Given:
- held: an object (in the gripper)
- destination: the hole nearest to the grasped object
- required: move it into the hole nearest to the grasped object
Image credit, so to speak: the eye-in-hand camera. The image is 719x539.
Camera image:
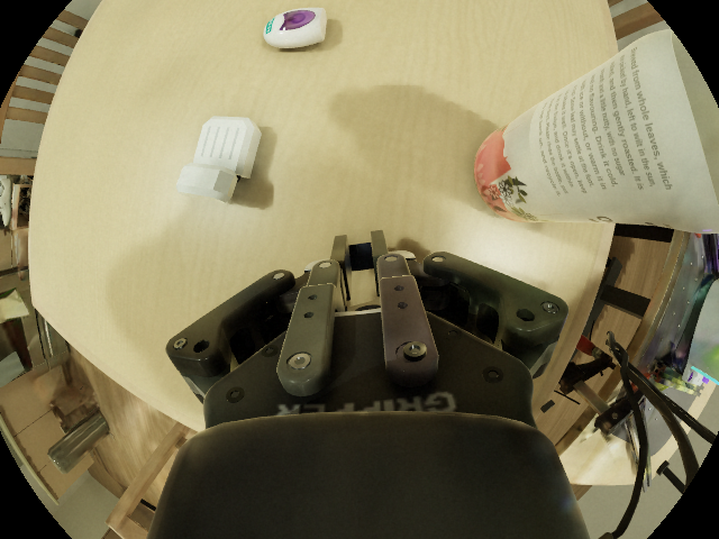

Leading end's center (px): (364, 269)
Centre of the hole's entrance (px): (369, 309)
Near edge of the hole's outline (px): (369, 314)
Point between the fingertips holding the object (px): (361, 249)
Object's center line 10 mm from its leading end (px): (361, 251)
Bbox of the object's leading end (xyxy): [350, 267, 377, 271]
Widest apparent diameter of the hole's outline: 29 px
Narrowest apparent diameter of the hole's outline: 9 px
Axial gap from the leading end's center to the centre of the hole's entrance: 22.0 mm
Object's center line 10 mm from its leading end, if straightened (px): (361, 252)

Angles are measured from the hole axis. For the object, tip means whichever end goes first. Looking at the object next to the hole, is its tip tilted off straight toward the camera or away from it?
Its tip is tilted off toward the camera.

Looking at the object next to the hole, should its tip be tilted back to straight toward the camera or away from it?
Its tip should be tilted back away from the camera.

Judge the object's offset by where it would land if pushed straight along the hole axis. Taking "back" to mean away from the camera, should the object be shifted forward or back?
forward

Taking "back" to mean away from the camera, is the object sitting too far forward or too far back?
too far back
